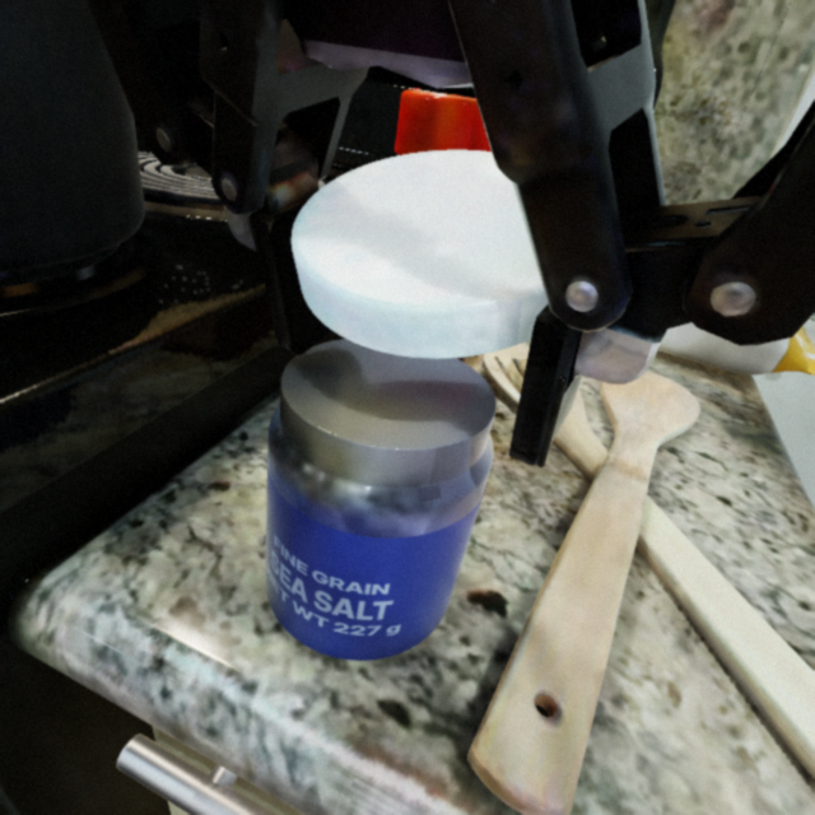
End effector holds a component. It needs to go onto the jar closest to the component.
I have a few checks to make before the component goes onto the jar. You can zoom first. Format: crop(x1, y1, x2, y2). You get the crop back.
crop(220, 20, 710, 510)
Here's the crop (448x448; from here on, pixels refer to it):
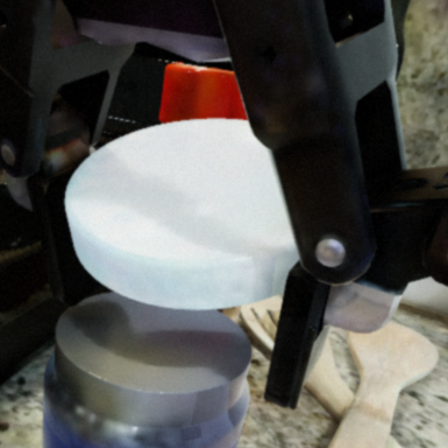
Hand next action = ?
Tilt the component's rear end 10 degrees to the right and 18 degrees further from the camera, pivoting on its bottom. Shift the component 0.0080 m to the left and 0.0023 m further from the camera. Then guide it straight on.
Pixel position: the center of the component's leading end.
(203, 219)
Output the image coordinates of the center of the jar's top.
(155, 332)
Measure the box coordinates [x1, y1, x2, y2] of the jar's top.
[55, 289, 252, 392]
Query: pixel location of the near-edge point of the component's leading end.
(201, 311)
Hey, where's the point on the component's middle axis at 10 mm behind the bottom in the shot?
(203, 182)
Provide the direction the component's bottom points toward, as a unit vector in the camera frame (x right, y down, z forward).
[0.07, 0.65, 0.76]
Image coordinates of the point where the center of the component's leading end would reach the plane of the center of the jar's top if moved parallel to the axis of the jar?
(182, 340)
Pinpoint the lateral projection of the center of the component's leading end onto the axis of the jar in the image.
(172, 212)
